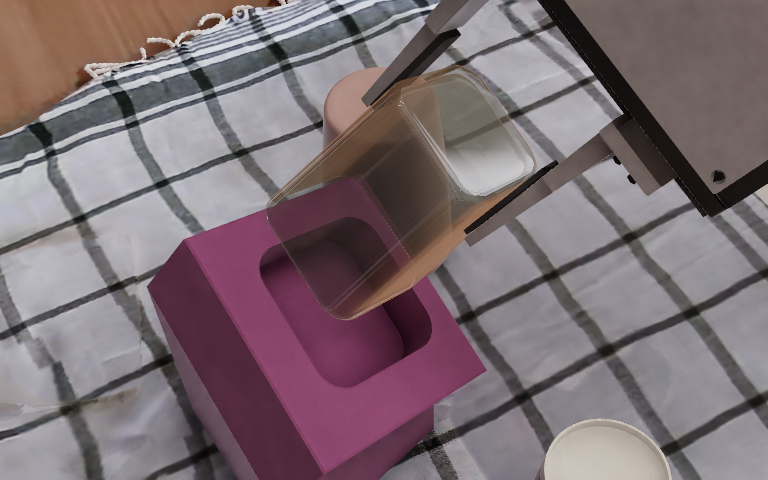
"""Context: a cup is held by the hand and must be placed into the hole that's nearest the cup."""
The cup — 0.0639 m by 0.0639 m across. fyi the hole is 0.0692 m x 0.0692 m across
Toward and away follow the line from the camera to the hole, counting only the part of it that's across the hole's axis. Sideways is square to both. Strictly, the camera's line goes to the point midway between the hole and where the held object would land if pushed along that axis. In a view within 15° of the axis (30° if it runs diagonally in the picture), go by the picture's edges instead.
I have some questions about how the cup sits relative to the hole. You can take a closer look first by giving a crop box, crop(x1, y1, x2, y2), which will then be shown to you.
crop(140, 50, 570, 480)
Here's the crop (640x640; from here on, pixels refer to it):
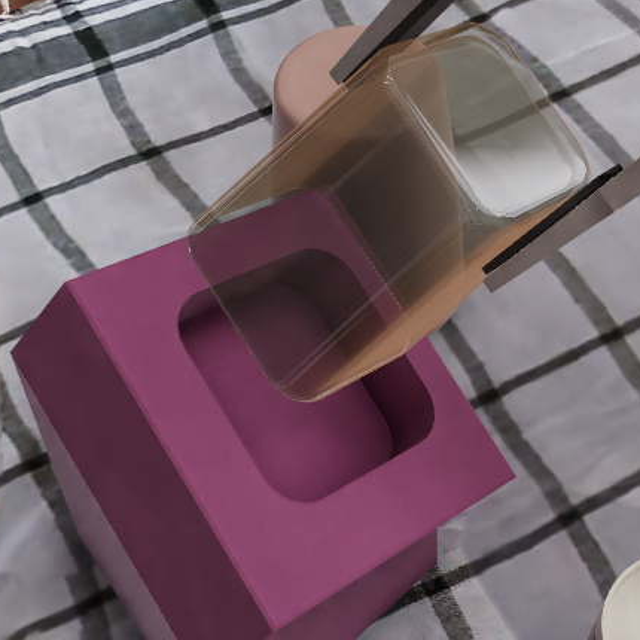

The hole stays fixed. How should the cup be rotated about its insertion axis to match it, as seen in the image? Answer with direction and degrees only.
clockwise 2 degrees

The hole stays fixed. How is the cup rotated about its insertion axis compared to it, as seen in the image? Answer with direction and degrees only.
counterclockwise 2 degrees

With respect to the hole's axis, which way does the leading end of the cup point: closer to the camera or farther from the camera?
closer

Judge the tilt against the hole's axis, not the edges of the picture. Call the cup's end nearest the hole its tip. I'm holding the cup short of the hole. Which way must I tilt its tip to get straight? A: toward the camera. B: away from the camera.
B

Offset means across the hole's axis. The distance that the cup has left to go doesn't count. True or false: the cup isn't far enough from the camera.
False

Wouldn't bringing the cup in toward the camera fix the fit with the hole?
Yes

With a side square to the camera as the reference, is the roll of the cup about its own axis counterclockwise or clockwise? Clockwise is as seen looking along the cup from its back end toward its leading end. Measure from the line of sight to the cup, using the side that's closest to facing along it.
clockwise

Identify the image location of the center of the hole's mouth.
[311, 368]

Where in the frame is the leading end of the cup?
[303, 288]

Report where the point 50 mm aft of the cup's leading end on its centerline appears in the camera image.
[398, 201]

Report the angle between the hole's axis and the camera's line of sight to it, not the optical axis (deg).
39°

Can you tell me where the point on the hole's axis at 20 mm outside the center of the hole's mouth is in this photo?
[344, 339]

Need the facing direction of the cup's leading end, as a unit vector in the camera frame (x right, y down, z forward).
[-0.55, 0.48, 0.68]

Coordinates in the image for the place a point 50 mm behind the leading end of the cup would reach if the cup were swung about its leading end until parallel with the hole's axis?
[389, 204]

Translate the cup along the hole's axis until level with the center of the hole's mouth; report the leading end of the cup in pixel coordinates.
[296, 294]
